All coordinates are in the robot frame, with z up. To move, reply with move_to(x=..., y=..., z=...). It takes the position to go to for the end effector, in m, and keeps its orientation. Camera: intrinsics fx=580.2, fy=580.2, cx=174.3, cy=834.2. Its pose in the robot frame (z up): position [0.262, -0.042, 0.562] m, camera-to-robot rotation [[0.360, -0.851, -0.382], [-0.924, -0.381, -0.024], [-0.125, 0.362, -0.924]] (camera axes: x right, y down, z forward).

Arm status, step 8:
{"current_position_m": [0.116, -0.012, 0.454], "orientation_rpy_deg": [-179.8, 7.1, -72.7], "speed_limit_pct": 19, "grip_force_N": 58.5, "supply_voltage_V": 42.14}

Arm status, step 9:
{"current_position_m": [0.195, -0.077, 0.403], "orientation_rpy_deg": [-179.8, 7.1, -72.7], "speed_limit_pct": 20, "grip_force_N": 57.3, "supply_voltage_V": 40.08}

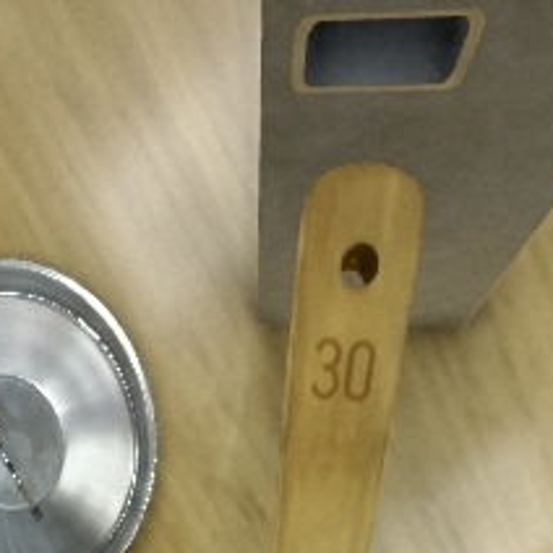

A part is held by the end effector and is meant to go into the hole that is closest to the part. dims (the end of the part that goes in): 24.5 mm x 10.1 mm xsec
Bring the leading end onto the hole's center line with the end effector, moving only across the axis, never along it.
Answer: move_to(x=0.195, y=-0.077, z=0.405)
